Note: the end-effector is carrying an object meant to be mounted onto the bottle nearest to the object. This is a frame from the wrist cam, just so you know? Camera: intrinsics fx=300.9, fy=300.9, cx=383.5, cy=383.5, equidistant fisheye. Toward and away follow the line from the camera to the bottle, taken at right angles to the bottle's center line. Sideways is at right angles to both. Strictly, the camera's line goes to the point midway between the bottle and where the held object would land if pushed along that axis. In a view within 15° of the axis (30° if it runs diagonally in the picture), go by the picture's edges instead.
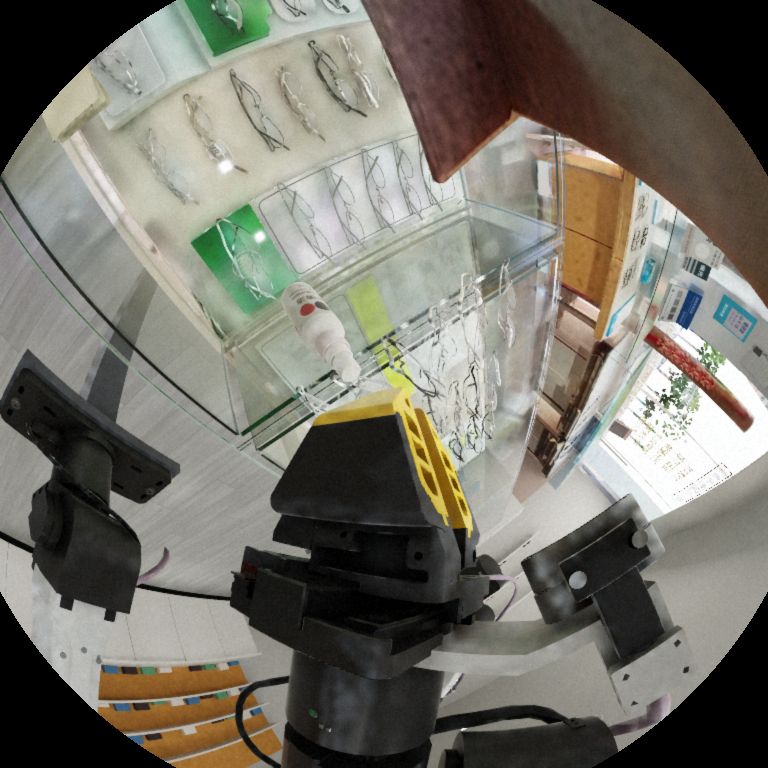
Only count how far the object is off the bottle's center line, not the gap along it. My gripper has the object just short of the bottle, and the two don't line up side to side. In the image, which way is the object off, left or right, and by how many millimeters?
Right, 5 mm

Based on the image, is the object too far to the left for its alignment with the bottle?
No
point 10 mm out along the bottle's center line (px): (358, 384)
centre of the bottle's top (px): (351, 373)
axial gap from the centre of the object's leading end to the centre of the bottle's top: 18 mm
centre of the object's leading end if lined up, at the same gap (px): (365, 393)
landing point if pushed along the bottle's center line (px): (357, 368)
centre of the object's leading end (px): (372, 388)

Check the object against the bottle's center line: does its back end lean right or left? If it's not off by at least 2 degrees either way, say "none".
right
